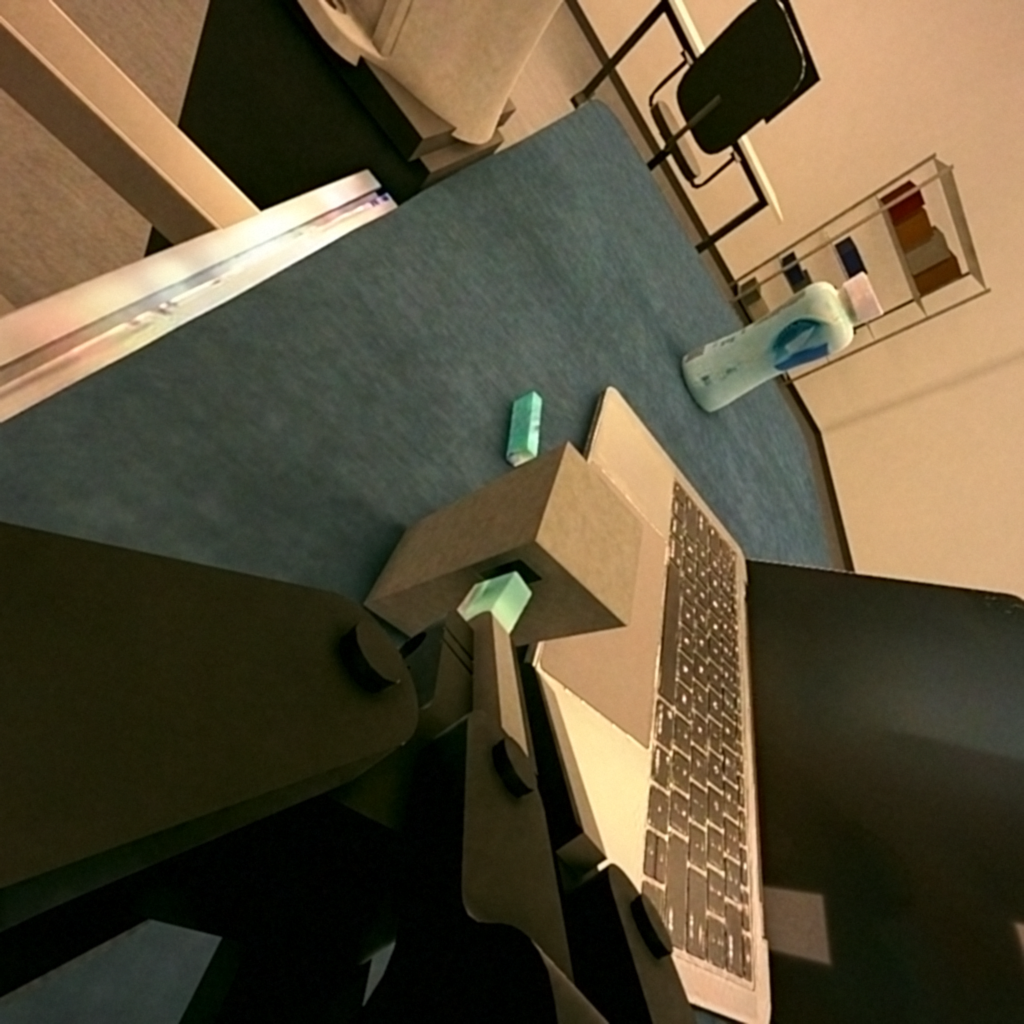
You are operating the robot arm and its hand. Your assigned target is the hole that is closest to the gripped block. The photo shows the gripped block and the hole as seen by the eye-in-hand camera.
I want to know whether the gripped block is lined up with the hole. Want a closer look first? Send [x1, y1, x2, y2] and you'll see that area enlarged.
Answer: [450, 520, 570, 640]
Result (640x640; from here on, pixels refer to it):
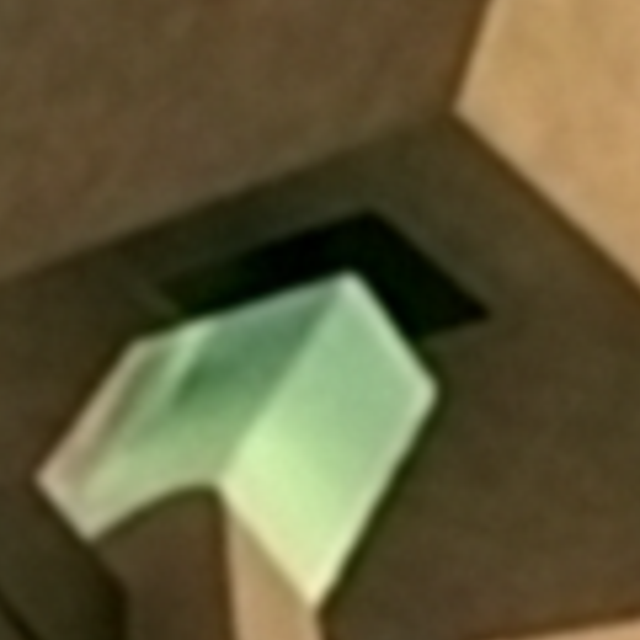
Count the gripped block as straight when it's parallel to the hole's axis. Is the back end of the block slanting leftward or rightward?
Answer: It slants leftward.
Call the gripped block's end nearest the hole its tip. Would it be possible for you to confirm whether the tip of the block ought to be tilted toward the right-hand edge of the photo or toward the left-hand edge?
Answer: It ought to be tilted toward the left-hand edge.
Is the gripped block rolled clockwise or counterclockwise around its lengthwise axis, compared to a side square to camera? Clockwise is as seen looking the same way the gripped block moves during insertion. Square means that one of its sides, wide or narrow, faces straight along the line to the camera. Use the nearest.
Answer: clockwise
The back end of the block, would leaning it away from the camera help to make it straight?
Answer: Yes
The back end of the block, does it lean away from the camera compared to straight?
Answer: No
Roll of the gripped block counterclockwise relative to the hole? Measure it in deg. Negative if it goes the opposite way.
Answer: -3
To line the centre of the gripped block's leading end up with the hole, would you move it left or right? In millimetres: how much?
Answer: right, 0.6 mm
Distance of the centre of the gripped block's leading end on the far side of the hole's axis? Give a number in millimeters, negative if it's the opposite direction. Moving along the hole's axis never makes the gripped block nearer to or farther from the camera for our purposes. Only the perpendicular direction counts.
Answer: -1.9
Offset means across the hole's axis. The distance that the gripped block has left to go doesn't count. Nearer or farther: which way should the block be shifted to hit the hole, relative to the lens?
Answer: Farther
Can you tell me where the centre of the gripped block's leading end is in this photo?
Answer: (282,365)
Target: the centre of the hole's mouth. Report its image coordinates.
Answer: (318,300)
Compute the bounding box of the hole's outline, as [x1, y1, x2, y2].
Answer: [148, 206, 497, 384]
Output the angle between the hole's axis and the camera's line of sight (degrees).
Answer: 58°
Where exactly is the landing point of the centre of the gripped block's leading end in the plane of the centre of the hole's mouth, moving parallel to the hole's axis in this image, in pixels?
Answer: (314,276)
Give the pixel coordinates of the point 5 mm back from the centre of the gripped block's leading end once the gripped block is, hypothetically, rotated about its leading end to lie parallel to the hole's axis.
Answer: (251,454)
